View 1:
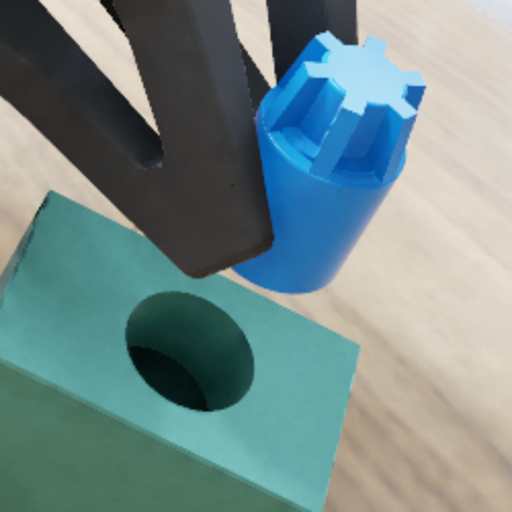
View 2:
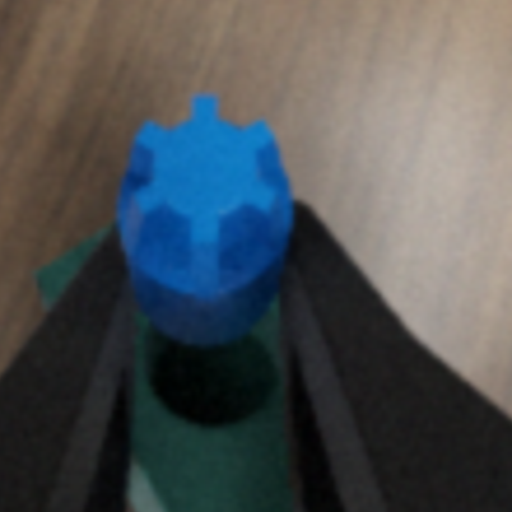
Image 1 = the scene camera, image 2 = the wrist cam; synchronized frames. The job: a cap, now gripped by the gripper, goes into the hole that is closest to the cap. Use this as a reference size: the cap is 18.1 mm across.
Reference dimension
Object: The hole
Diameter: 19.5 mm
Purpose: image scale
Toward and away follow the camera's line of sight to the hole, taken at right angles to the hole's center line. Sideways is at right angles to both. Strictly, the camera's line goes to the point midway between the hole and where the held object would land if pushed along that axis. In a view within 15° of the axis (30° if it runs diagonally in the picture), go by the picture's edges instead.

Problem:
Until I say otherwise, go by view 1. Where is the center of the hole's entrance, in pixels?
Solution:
(190, 350)

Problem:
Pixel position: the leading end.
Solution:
(273, 241)

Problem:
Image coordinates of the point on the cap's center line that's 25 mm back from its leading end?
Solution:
(352, 97)

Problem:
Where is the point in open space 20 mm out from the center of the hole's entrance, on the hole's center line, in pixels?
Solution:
(254, 269)

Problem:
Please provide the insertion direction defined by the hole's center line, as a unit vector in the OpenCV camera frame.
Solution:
[-0.32, 0.54, 0.78]

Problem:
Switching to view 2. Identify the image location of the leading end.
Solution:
(206, 265)

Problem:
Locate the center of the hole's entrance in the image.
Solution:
(213, 347)

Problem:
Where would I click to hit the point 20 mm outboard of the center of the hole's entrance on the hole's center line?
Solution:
(211, 281)

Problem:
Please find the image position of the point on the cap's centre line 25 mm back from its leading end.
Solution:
(205, 180)

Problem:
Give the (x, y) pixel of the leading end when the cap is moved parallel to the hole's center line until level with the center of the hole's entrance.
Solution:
(209, 351)

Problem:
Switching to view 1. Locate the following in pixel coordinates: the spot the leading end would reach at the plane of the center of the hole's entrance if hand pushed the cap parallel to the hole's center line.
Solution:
(191, 345)

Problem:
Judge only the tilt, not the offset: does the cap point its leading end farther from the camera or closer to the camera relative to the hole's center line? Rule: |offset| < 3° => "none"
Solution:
none

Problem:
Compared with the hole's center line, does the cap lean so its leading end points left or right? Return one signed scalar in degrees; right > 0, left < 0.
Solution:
7

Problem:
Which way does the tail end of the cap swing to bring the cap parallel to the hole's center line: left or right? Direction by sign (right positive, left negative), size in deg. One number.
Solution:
7

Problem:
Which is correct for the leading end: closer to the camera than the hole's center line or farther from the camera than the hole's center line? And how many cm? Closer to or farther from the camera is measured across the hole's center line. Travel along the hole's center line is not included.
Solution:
farther, 0.07 cm

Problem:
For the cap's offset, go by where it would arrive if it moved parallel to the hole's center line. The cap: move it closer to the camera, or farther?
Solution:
Closer
